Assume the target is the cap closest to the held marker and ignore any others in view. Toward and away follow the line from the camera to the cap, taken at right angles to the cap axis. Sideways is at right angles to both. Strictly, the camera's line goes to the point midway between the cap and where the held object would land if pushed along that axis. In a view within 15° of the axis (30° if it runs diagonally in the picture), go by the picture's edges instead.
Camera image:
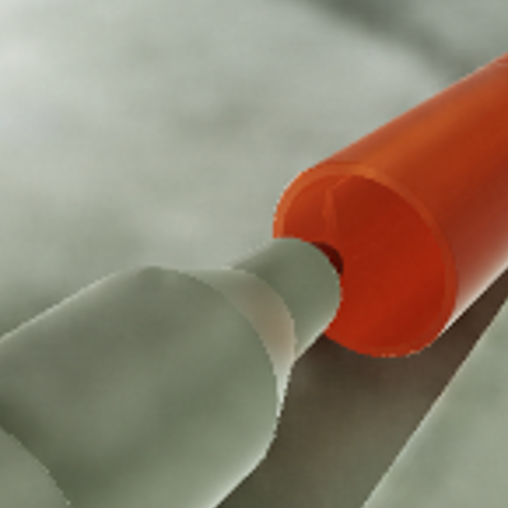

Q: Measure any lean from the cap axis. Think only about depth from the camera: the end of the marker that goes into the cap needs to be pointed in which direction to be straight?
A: Toward the camera
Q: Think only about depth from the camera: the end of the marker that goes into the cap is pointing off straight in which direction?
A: Away from the camera
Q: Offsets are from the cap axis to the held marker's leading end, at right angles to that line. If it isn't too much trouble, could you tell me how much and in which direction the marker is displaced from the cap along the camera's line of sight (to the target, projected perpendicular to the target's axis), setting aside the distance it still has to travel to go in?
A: 1.2 mm toward the camera
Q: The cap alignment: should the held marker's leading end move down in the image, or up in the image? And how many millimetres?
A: 1.6 mm down
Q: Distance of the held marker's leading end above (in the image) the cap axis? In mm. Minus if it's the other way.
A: +1.6
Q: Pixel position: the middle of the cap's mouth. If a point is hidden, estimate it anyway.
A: (361, 261)
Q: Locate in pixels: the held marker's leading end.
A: (329, 258)
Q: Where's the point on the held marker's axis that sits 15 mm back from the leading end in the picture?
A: (181, 370)
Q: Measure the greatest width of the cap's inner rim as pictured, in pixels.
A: 189
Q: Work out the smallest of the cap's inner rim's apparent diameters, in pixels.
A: 144
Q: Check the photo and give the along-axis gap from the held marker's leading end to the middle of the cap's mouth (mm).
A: 3.3
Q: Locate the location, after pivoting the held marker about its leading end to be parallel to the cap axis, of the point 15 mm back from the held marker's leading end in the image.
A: (164, 380)
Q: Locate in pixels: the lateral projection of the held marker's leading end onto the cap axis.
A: (333, 284)
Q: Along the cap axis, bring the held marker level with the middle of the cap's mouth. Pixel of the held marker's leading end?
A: (358, 237)
